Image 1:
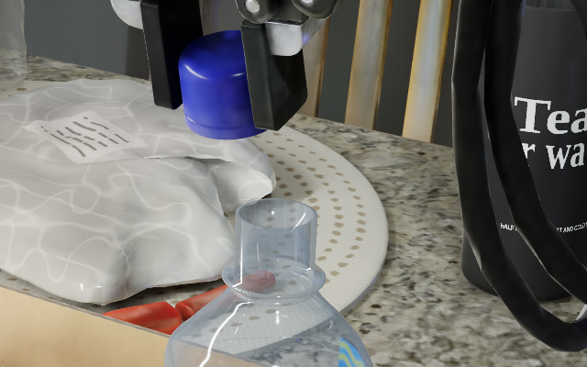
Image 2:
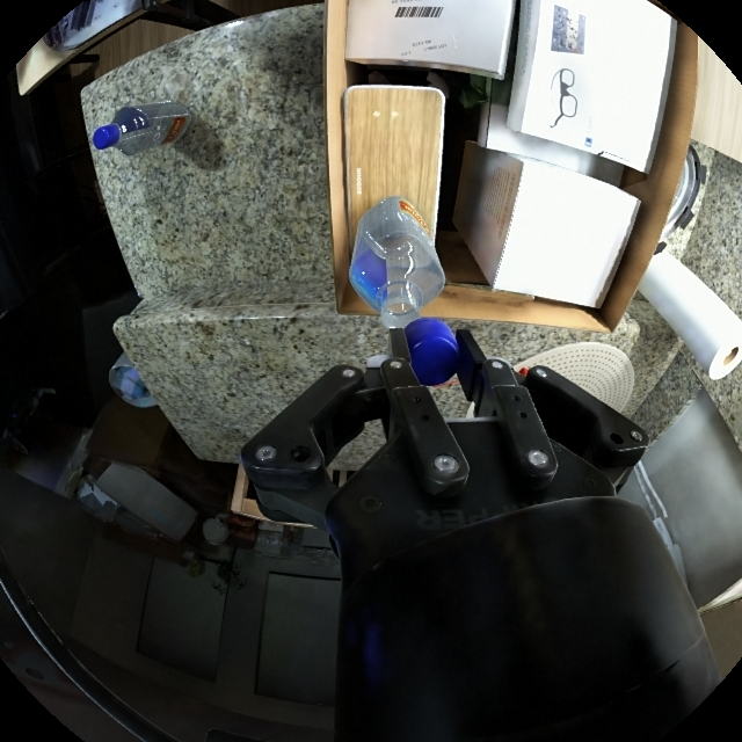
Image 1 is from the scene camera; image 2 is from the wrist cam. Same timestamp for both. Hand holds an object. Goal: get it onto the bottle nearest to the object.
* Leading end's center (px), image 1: x=235, y=114
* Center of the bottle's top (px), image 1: x=276, y=214
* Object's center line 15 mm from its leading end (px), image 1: x=229, y=70
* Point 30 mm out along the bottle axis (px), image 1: x=280, y=122
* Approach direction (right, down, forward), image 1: [-0.04, 0.93, 0.37]
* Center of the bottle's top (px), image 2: x=400, y=318
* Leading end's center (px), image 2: x=426, y=342
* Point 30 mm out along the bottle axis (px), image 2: x=403, y=349
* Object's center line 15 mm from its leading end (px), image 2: x=430, y=356
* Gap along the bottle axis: 32.1 mm
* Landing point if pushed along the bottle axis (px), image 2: x=420, y=309
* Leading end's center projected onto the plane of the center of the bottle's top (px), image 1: x=231, y=212

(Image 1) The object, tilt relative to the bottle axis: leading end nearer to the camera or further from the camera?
Further

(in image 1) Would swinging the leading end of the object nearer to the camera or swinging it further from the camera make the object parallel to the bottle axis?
Nearer

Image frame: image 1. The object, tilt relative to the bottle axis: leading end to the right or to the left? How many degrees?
7.9 degrees right

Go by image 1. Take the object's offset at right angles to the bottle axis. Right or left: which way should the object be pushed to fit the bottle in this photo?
It should be pushed to the right.

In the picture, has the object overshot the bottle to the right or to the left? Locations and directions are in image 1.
It has overshot to the left.

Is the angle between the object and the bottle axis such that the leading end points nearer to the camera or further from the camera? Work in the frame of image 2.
Further

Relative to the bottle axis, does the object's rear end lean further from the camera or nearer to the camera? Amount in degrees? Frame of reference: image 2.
12.4 degrees nearer
